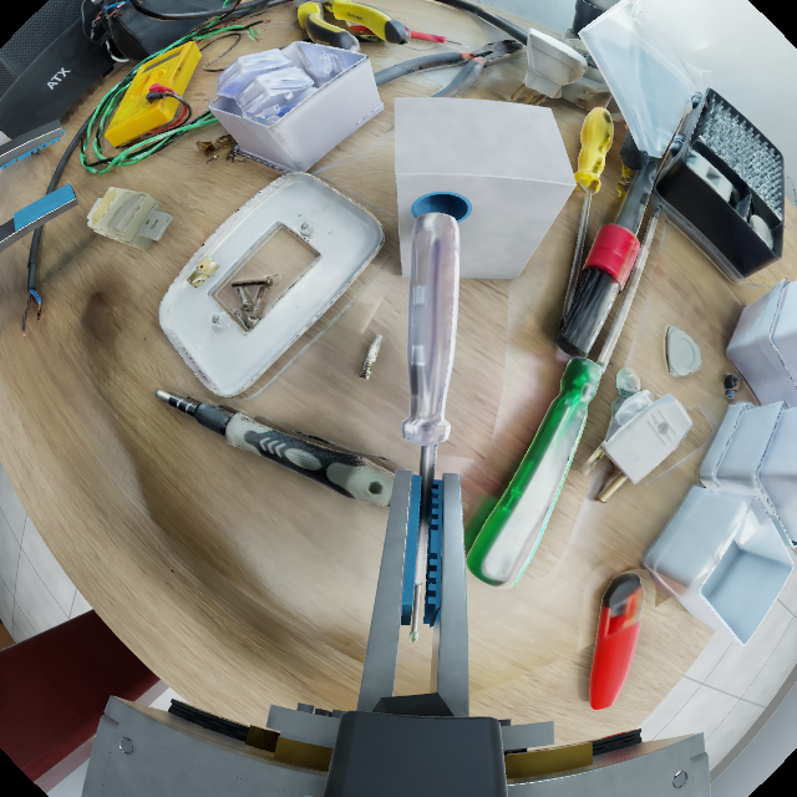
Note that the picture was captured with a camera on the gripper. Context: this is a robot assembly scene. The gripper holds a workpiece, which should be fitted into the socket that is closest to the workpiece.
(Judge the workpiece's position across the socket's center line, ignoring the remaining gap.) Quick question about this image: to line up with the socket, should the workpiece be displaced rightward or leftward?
It should be displaced rightward.

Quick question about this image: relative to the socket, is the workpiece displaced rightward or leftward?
It's displaced leftward.

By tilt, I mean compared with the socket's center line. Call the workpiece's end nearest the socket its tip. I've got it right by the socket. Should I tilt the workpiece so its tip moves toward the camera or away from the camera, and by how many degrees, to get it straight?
Tip away from the camera, 10°

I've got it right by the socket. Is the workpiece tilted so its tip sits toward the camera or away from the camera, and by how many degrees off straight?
Tip toward the camera, 10°

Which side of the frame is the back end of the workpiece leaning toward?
Left
